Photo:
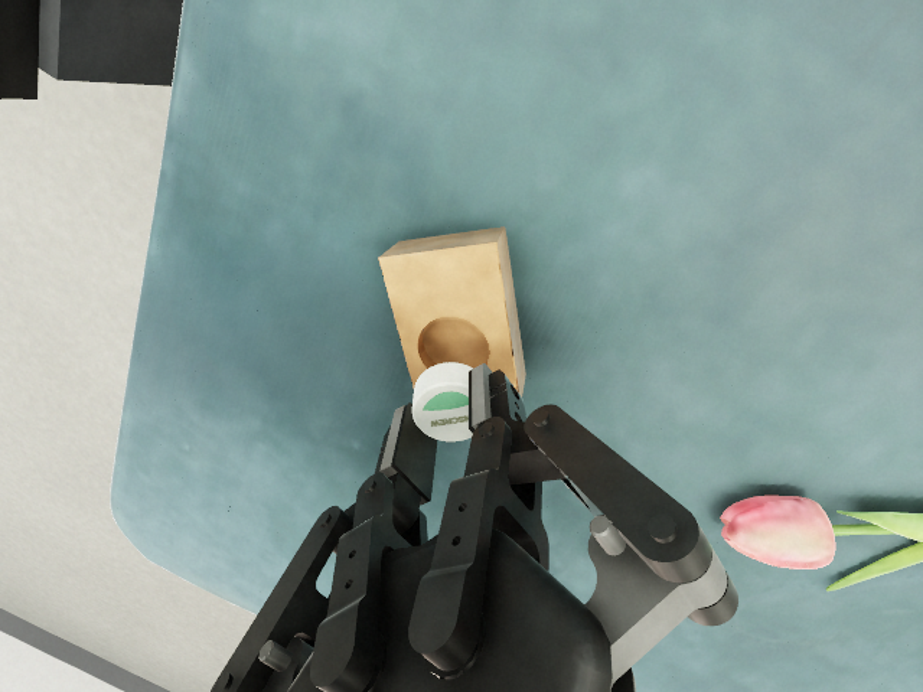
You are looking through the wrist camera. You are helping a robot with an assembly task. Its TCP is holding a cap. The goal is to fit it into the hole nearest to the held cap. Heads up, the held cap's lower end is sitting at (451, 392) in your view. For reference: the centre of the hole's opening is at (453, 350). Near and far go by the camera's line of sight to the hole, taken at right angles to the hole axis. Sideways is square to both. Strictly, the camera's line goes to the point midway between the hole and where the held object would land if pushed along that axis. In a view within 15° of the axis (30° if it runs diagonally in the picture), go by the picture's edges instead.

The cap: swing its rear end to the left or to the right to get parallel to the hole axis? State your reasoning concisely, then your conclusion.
Leading end at (451, 392)
10 mm back along its center line: (450, 408)
If it were straight, that would be at (445, 406)
The difference has a component of 5.3 px to the right
At about 2.46 px/mm, that's 5.3 / 2.46 = 2.2 mm
Its rear end leans asin(2.2 / 10) = 13° that way, so its leading end points to the left
Final answer: Left
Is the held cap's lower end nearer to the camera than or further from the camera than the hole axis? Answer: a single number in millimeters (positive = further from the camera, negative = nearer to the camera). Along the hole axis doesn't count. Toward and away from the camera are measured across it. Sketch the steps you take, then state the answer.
Leading end at (451, 392), hole at (453, 350)
Gap along the axis ≈ 19.9 mm
Pushed straight in, it lands at (461, 369)
Its miss has a component of 13.8 px further from the camera
Scale that way ≈ 1.83 px/mm
Offset = 13.8 / 1.83 = 7.5 mm
Final answer: 7.5
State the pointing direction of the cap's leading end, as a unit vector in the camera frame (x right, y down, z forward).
[0.00, -0.53, 0.85]
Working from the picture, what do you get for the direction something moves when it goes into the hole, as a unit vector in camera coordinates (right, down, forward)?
[0.21, -0.46, 0.86]
